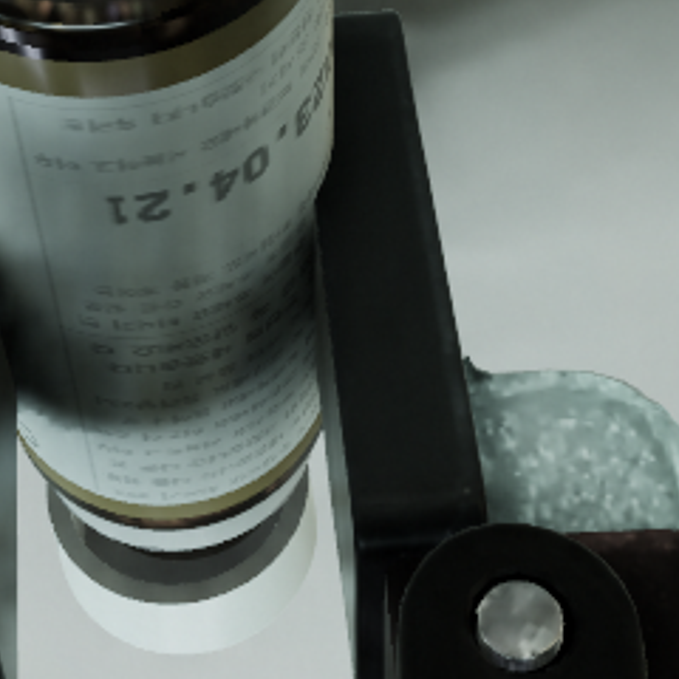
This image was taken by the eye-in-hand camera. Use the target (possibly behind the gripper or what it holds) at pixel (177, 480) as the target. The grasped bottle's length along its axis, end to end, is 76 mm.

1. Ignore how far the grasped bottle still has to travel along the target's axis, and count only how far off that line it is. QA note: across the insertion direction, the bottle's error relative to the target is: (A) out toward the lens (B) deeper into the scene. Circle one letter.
A
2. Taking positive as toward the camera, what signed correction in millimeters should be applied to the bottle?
-1.6 mm
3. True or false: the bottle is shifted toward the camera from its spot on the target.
True
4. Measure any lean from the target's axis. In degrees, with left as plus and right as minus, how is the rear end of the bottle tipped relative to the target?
-2°
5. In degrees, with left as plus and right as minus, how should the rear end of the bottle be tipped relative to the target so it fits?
+2°
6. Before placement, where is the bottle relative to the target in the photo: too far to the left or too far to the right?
It's too far to the right.
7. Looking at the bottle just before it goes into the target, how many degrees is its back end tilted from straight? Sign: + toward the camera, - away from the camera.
+5°
